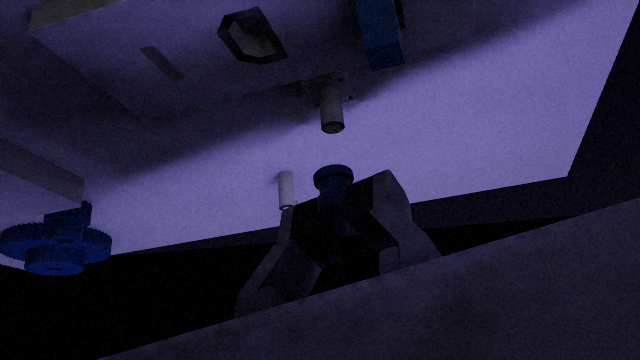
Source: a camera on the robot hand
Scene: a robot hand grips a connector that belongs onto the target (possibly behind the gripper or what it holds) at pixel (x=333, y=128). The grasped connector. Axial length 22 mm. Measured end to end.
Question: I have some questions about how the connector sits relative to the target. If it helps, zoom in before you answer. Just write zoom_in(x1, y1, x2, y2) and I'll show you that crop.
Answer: zoom_in(260, 120, 420, 280)
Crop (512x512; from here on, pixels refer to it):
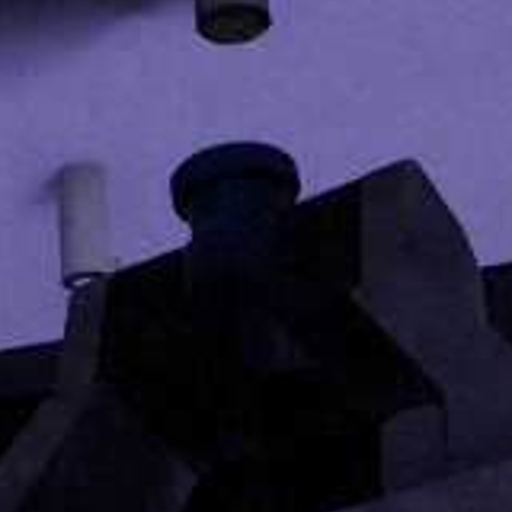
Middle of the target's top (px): (233, 27)
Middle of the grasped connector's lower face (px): (233, 174)
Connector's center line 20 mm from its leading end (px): (258, 343)
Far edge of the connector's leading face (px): (236, 206)
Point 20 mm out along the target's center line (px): (249, 191)
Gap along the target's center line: 17.8 mm
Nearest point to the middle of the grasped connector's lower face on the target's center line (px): (248, 173)
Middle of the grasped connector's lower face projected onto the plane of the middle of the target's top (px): (219, 28)
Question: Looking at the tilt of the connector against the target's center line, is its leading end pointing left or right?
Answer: Left
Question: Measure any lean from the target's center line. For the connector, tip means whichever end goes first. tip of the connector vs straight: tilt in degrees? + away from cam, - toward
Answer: +7°
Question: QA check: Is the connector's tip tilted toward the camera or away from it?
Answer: The tip is tilted 7° away from the camera.
